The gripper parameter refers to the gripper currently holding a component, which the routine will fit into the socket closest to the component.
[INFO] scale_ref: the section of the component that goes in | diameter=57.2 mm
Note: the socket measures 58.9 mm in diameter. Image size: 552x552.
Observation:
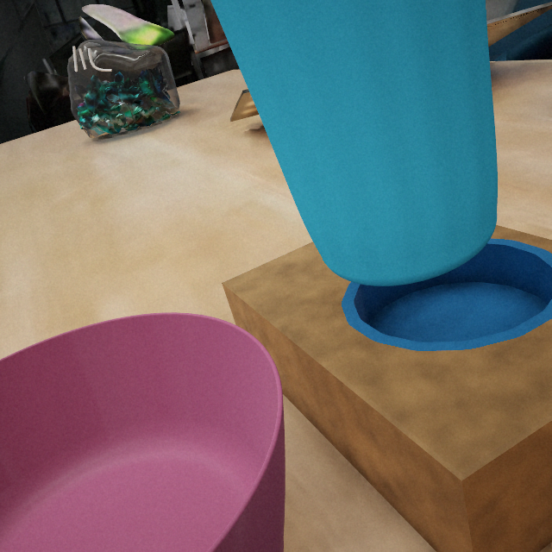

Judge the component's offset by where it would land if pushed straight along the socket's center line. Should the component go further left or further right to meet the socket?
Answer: right

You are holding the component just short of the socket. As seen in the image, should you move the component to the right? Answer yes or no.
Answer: Yes

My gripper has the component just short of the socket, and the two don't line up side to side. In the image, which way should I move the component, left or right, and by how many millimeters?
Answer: Right, 10.4 mm

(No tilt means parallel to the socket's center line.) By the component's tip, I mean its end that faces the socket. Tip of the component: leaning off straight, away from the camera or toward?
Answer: Away

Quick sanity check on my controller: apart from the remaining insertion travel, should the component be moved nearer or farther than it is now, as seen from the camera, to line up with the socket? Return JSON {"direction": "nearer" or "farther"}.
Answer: {"direction": "nearer"}

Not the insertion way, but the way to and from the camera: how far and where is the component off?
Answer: 9.1 mm too far from the camera

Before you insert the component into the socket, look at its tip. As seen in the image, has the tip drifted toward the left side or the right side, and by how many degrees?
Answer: The right side, 3 degrees

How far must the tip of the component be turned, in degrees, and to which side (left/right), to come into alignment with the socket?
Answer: 3 degrees, left

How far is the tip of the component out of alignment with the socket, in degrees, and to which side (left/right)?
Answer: 3 degrees, right
